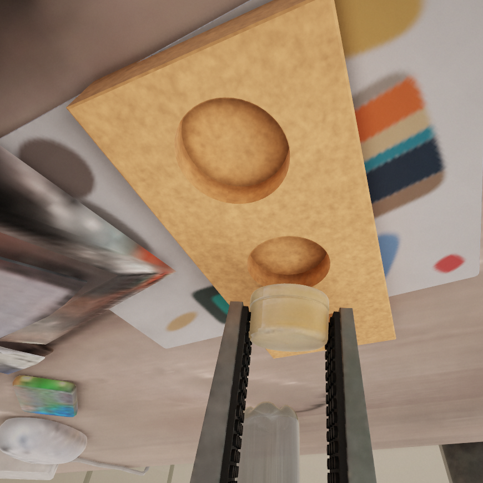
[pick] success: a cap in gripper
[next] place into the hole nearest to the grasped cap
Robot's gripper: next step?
Swing the cap's rear end 3° right and 14° closer to the camera, pivoting on its leading end. Then guide it straight in.
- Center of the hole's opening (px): [288, 266]
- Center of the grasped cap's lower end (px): [289, 299]
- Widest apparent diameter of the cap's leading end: 78 px
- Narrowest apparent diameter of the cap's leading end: 30 px
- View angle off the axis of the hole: 48°
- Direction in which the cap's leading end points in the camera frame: [0.05, -0.88, 0.47]
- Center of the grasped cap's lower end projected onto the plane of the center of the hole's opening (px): [289, 266]
